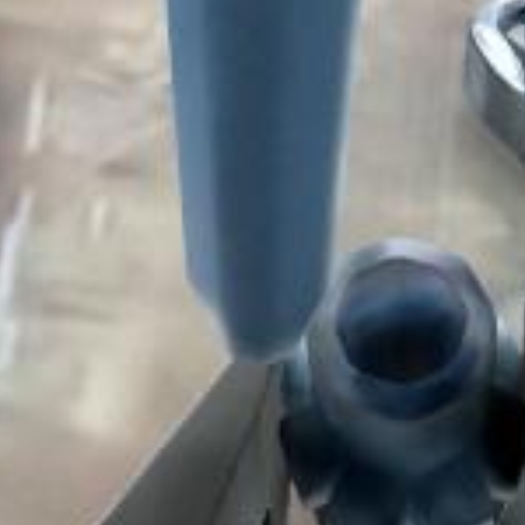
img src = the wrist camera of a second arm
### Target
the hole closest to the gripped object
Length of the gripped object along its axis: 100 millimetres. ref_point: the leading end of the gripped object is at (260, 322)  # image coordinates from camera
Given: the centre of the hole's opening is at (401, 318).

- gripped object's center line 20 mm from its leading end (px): (262, 163)
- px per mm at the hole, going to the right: 12.7
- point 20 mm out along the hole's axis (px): (395, 183)
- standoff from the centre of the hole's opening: 5 mm
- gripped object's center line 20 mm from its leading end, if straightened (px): (227, 178)
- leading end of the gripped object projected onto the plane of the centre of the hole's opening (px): (266, 350)
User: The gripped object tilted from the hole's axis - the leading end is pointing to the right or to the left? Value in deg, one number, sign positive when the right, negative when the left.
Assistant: -6
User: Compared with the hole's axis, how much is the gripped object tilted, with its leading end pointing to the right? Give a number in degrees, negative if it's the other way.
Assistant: -6
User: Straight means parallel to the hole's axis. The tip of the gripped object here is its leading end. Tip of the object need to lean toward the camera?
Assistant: No
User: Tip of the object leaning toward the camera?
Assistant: Yes
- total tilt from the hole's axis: 7 deg
